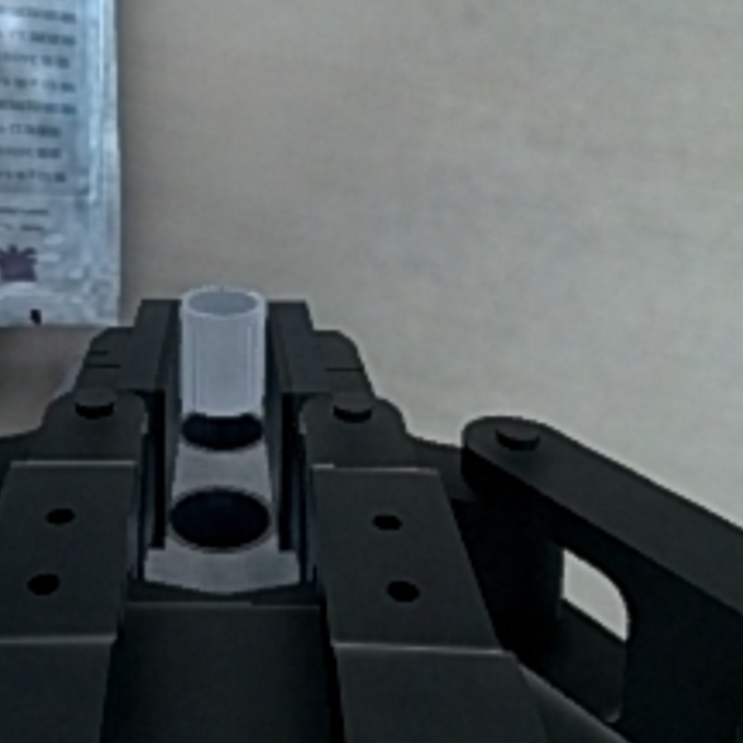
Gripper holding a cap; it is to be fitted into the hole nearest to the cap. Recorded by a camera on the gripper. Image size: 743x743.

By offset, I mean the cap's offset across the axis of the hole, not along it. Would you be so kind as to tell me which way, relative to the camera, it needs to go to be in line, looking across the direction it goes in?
Away from the camera
